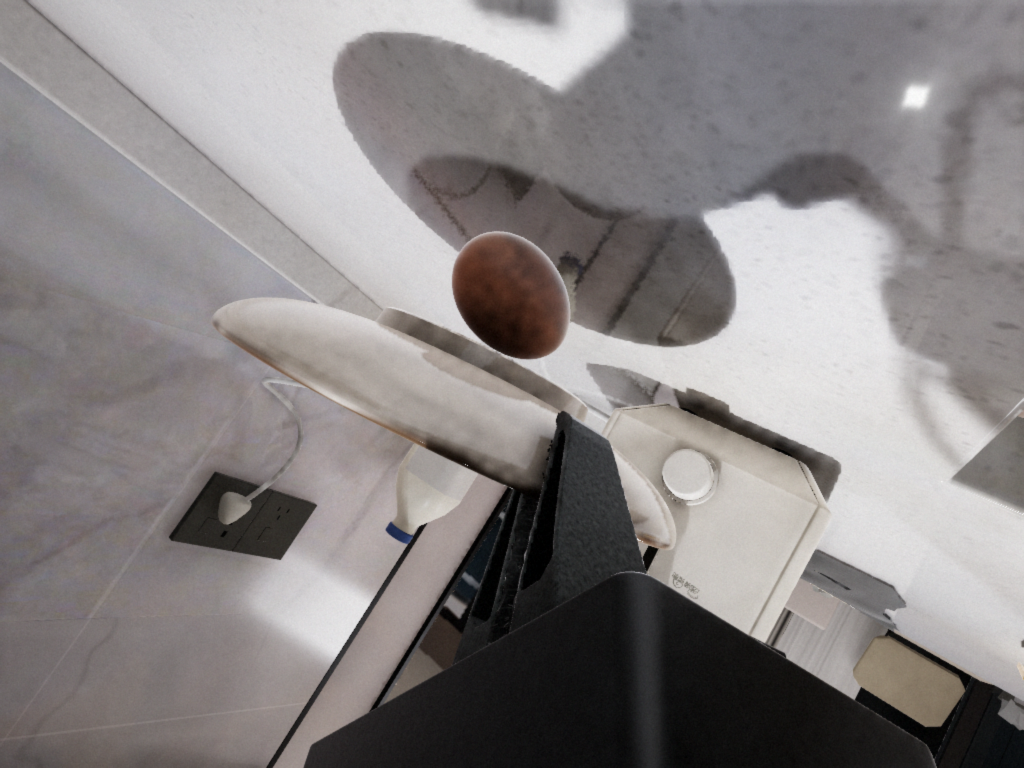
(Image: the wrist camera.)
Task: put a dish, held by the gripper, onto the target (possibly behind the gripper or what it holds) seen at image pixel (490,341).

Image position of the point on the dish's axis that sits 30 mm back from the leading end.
(454, 428)

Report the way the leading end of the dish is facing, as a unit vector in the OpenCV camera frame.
[0.45, -0.89, 0.07]

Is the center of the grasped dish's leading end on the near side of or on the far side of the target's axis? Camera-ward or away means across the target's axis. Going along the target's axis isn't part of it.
Near side

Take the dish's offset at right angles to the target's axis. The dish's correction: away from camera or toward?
Away from the camera.

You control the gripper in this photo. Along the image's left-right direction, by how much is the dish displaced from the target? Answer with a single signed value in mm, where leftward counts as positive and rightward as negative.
-3.7 mm

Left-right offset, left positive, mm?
-3.7 mm

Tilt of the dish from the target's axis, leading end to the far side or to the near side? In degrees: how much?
Near side, 4.1°

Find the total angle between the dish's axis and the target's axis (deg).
7.3°
